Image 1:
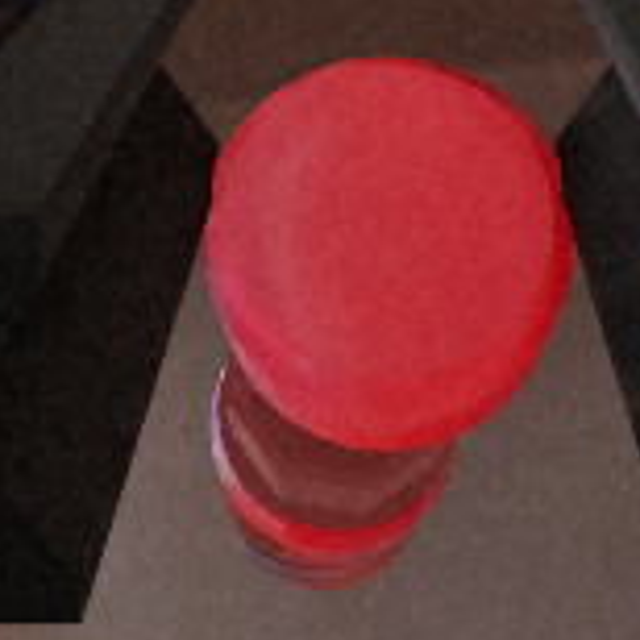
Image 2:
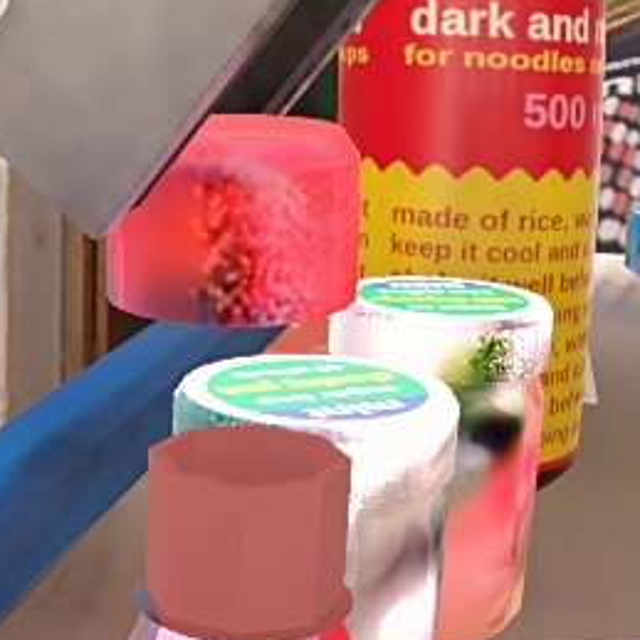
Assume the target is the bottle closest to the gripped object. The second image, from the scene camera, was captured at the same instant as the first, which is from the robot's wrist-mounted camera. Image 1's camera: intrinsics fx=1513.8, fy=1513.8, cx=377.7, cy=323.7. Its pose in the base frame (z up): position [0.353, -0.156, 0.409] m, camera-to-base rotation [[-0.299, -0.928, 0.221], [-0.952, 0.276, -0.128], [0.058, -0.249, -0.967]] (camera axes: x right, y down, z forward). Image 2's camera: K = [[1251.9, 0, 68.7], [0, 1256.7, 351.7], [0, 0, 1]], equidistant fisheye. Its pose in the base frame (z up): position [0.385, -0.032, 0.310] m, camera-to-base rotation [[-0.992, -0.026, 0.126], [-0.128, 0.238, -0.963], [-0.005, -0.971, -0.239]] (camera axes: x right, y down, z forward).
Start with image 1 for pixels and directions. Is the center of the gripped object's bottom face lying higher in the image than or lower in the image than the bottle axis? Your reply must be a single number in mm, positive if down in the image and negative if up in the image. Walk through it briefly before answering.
Bottom at [387, 288], bottle at [344, 373]
Gap along the axis ≈ 17.8 mm
Pushed straight on, it lands at [376, 337]
Its miss has a component of 36.5 px up in the image
Scale that way ≈ 9.89 px/mm
Offset = 36.5 / 9.89 = 3.7 mm
Answer: -3.7
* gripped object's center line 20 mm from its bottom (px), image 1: [387, 215]
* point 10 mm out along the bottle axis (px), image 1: [348, 349]
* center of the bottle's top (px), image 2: [250, 454]
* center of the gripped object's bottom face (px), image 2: [232, 295]
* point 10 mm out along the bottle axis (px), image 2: [253, 370]
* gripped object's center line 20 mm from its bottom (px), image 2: [231, 121]
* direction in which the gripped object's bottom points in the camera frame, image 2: [0.03, 0.95, 0.30]
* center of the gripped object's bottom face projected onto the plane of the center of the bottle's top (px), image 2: [228, 442]
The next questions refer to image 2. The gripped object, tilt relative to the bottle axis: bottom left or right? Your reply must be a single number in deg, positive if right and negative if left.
+1
